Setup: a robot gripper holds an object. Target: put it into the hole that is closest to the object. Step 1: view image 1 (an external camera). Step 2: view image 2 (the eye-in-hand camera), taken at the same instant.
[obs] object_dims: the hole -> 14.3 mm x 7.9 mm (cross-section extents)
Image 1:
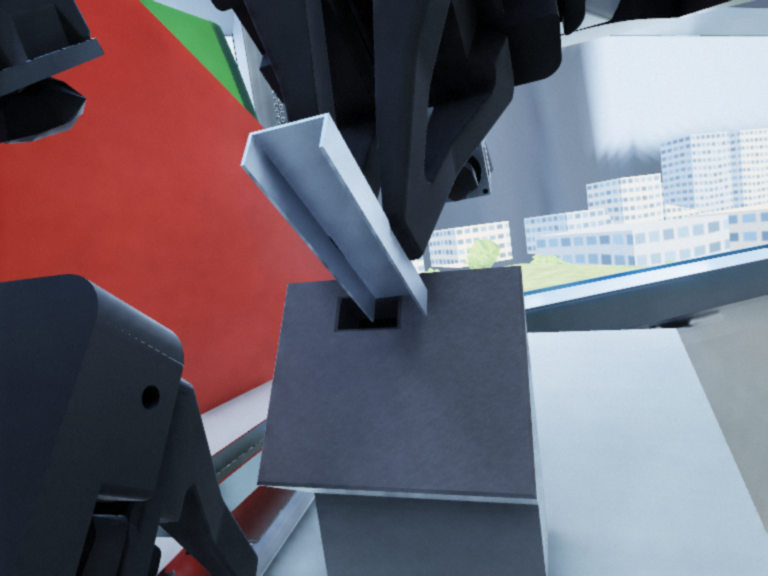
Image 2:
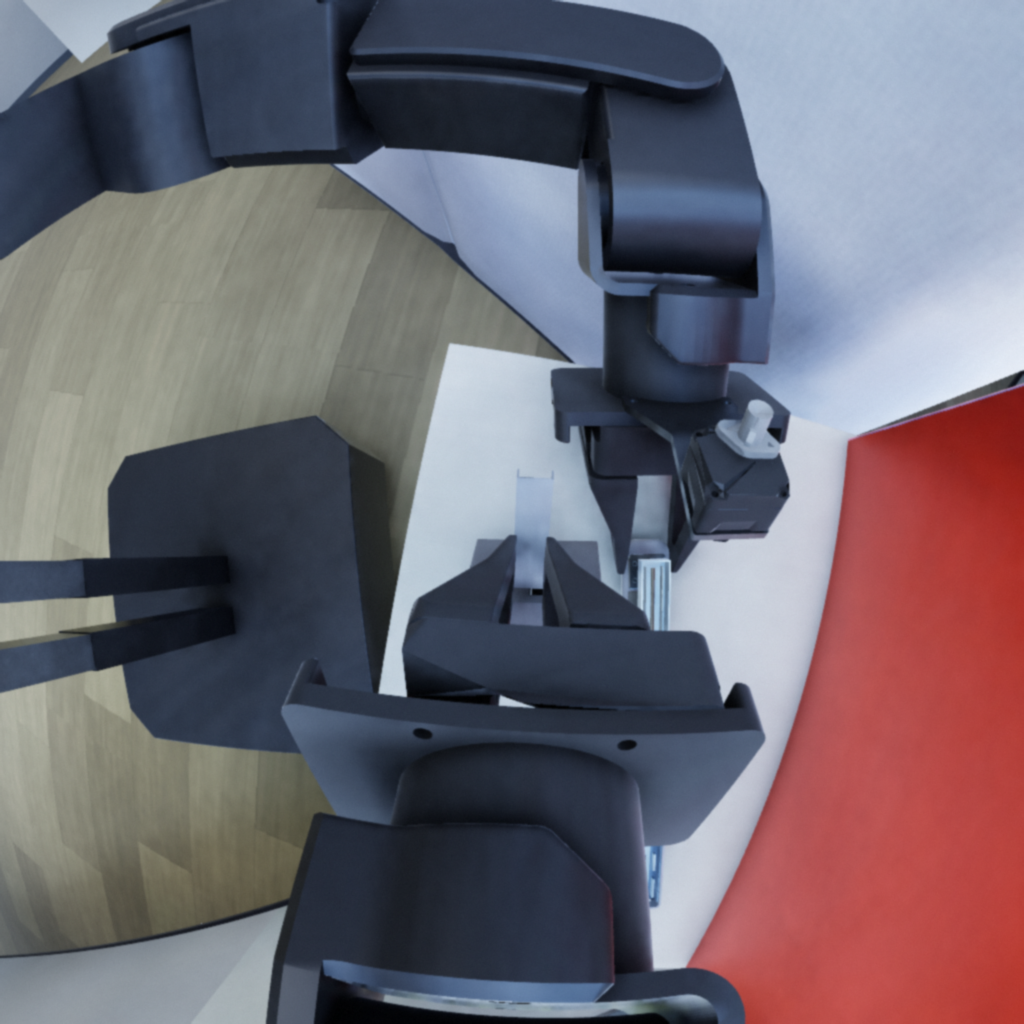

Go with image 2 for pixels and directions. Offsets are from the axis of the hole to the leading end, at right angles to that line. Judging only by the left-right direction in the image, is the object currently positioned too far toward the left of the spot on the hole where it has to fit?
Yes
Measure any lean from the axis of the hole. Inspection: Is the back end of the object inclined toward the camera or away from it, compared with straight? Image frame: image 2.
The back end is inclined 5° toward the camera.
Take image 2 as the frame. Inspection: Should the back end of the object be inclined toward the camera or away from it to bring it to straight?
The back end should be inclined 5° away from the camera.
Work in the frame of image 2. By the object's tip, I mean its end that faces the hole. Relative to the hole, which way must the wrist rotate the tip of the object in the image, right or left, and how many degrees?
Right, 4 degrees
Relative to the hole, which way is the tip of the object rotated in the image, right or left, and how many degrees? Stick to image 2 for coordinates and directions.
Left, 4 degrees
